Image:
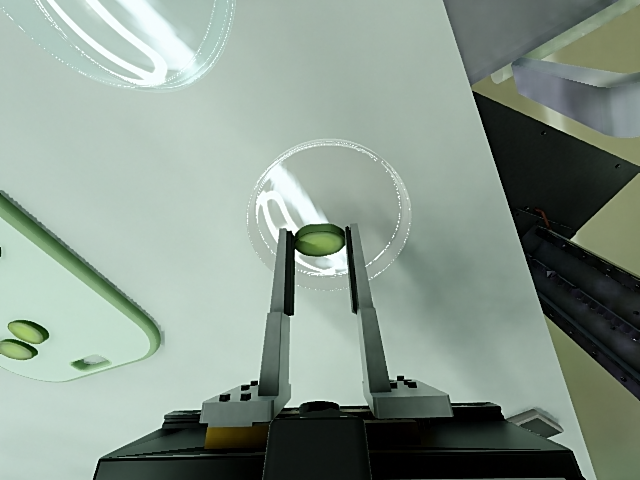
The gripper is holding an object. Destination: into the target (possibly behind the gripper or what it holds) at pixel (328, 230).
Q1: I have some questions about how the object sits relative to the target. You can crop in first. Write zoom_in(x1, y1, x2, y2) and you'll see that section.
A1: zoom_in(170, 60, 480, 370)
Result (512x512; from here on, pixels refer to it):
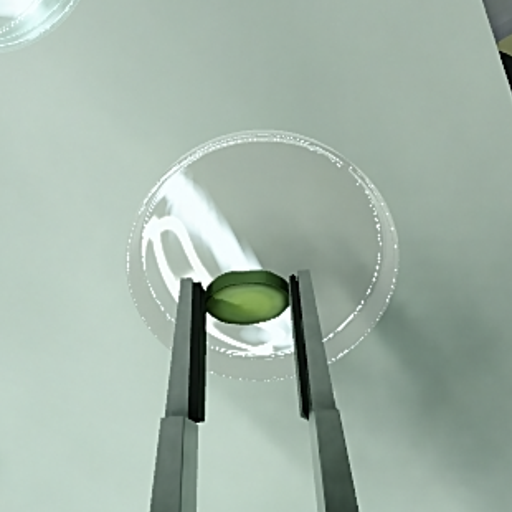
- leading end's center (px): [247, 293]
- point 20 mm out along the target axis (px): [263, 309]
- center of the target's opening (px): [261, 281]
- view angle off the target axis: 28.2°
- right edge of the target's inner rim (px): [392, 277]
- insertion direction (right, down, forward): [0.00, -0.51, 0.86]

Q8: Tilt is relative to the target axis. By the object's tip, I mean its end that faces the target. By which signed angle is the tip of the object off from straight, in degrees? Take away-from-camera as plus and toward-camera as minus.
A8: -28.3°

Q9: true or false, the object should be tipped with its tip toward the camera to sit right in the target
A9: false
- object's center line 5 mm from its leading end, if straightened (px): [247, 300]
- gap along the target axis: 8 mm
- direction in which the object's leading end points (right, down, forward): [-0.03, -0.85, 0.52]
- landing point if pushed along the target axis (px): [247, 283]
